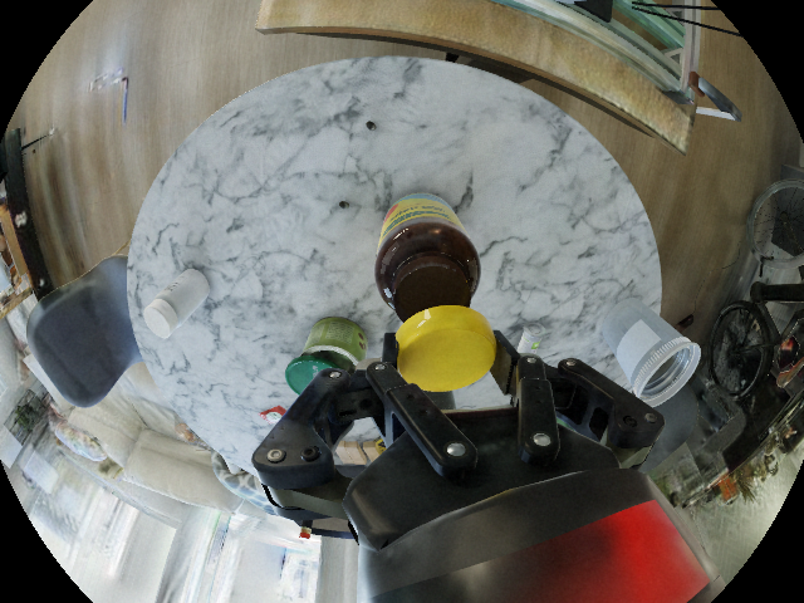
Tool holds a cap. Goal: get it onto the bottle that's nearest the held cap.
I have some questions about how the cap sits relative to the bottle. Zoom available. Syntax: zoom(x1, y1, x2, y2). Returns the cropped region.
zoom(310, 240, 530, 460)
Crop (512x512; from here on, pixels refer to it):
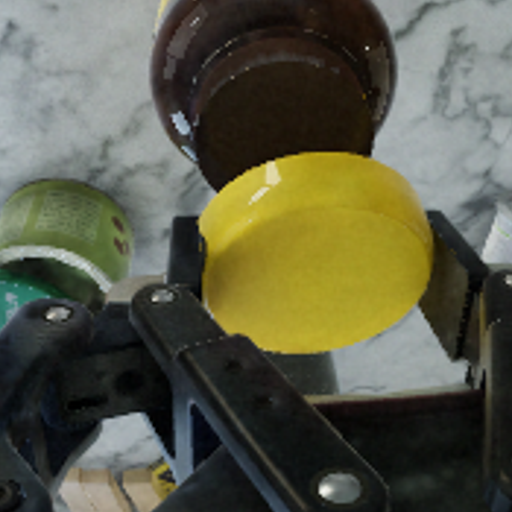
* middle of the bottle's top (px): (285,144)
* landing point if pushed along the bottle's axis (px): (298,171)
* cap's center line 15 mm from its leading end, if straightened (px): (317,284)
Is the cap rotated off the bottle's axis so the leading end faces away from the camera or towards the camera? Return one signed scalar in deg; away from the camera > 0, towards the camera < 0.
-7
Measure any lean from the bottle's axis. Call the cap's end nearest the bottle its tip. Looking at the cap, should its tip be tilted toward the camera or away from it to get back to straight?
away
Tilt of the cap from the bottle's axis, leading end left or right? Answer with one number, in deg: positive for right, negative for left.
-1
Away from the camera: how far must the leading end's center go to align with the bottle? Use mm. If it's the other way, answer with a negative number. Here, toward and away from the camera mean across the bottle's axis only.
-9.5
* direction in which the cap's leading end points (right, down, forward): [-0.03, -0.62, 0.78]
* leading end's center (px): (310,241)
